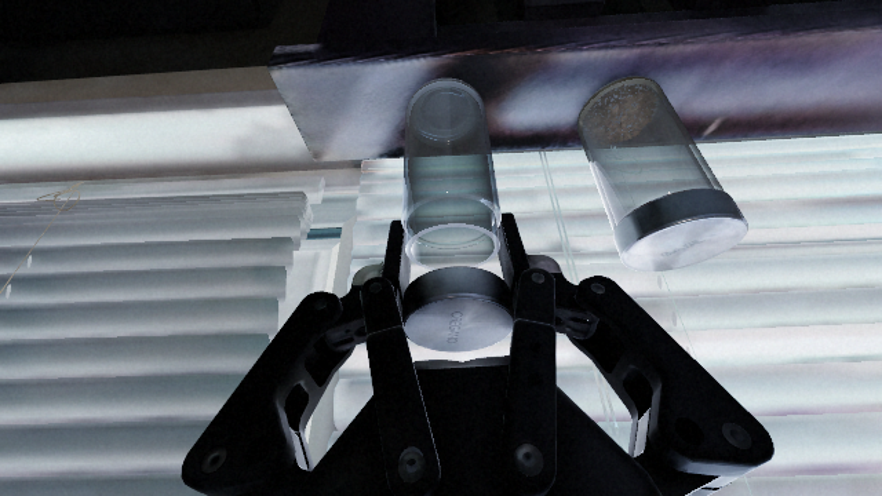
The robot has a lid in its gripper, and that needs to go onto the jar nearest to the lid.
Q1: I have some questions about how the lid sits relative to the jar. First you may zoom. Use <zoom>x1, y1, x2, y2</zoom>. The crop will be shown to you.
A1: <zoom>390, 180, 560, 350</zoom>
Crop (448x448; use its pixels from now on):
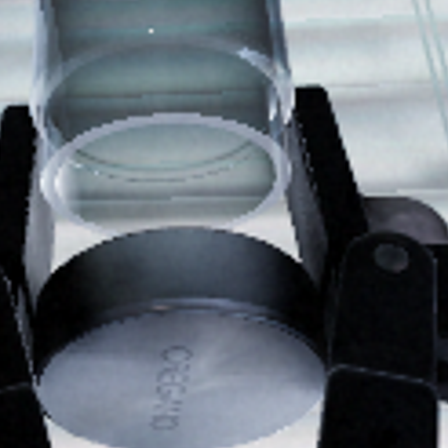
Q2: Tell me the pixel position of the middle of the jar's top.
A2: (166, 185)
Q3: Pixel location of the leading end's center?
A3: (176, 313)
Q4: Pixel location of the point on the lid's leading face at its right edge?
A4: (318, 306)
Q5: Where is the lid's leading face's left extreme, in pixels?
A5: (36, 320)
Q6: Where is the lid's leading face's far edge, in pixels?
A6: (180, 383)
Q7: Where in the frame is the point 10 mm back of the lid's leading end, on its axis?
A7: (179, 370)
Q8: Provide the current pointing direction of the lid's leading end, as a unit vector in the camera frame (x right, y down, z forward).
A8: [-0.02, -0.74, 0.67]
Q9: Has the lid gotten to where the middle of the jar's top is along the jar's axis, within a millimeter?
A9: no
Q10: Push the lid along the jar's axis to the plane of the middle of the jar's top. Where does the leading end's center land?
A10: (171, 223)
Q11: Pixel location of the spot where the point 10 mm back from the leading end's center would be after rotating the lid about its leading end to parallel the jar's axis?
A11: (179, 375)
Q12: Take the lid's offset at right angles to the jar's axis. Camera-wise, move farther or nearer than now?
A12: Nearer
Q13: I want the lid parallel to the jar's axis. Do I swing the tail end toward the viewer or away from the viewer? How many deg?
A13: away, 11.1°
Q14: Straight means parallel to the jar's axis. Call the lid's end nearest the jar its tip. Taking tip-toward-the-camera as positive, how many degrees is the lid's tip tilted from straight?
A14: -11.1 degrees
